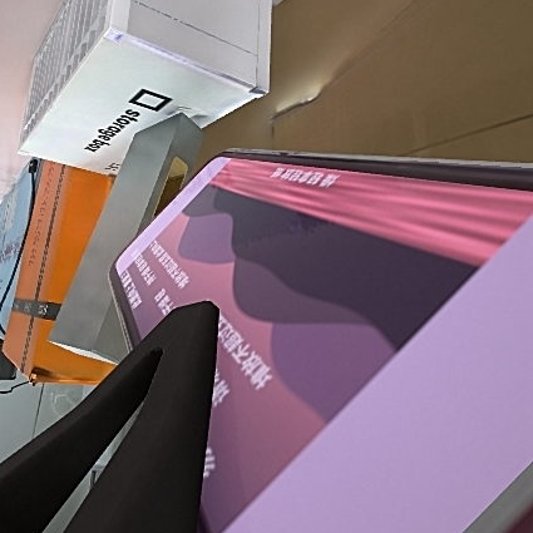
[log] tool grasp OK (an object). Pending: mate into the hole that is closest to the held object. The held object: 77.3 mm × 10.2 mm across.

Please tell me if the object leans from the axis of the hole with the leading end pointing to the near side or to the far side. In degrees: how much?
Far side, 30°
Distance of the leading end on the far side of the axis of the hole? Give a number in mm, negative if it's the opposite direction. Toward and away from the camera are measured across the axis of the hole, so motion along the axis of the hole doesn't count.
-30.3
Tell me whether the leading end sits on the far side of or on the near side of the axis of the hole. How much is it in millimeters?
Near side, 30.3 mm
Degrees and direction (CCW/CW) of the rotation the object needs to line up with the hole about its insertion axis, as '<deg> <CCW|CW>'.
12 CCW
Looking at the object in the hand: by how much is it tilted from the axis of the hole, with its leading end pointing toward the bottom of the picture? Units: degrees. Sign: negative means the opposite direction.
-12
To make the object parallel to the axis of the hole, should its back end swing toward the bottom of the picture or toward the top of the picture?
Up
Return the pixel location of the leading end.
(169, 214)
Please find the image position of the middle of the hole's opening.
(159, 223)
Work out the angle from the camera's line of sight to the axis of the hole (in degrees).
40°
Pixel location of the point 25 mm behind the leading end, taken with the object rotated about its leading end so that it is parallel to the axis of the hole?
(209, 207)
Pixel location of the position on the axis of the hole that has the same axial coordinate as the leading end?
(214, 214)
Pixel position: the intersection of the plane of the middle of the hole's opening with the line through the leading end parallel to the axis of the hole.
(116, 224)
